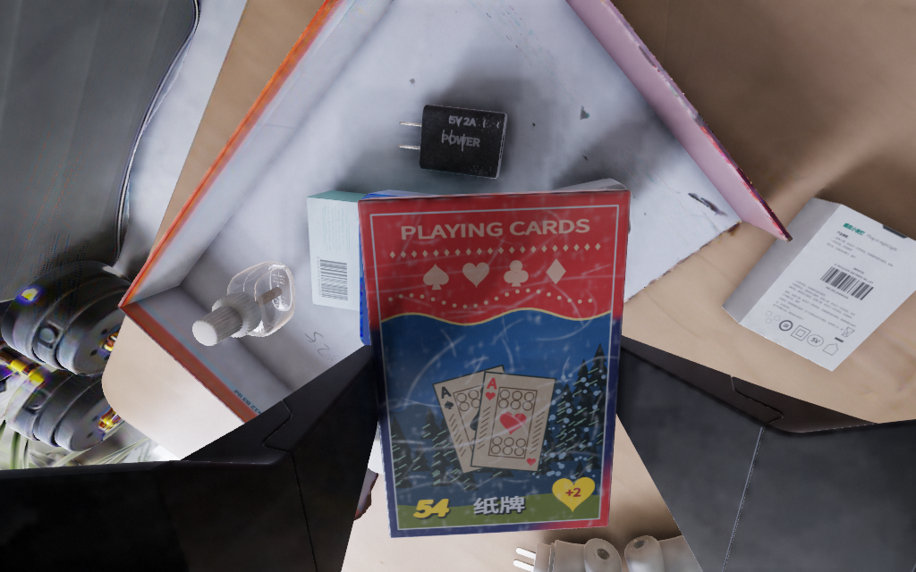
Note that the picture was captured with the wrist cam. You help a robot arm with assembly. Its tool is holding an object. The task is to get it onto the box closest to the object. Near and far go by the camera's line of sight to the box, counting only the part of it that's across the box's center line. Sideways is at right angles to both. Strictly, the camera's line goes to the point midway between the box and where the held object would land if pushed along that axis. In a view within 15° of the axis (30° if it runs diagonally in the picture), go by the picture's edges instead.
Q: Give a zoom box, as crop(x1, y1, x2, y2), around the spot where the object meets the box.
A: crop(270, 22, 820, 572)
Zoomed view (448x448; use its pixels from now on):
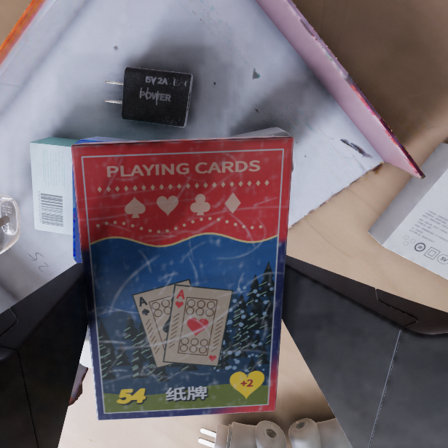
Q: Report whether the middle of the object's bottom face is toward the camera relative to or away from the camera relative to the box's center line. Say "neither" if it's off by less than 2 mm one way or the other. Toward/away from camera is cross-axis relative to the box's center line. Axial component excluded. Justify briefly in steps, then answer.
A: Leading end at (178, 269), box at (114, 213)
Gap along the axis ≈ 95.5 mm
Pushed straight on, it lands at (195, 193)
Its miss has a component of 58.0 px toward the camera
Scale that way ≈ 1.46 px/mm
Offset = 58.0 / 1.46 = 39.7 mm
So: toward
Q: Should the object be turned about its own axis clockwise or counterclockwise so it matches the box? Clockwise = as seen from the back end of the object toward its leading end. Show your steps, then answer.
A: Across its leading end, its midline runs from (92, 273) to (262, 265)
Matched to the box, that would run from (92, 263) to (261, 274)
So it's rolled about 7° counterclockwise
So: clockwise
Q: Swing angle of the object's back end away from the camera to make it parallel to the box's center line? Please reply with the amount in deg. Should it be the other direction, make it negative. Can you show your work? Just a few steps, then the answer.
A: Leading end at (178, 269)
10 mm back along its center line: (181, 282)
If it were straight, that would be at (174, 284)
The difference has a component of 5.3 px toward the camera
At about 2.72 px/mm, that's 5.3 / 2.72 = 1.9 mm
Its back end leans asin(1.9 / 10) = 11° that way, so its leading end points away from the camera
So: 11
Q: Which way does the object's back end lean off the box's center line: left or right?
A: right
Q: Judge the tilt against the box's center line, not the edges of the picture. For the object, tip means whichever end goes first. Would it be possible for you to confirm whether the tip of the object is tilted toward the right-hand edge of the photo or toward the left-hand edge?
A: It is tilted toward the left-hand edge.
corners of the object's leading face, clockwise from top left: (81, 142), (268, 135), (256, 372), (102, 381)
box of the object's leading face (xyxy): [81, 135, 268, 381]
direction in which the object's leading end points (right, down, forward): [-0.04, -0.25, 0.97]
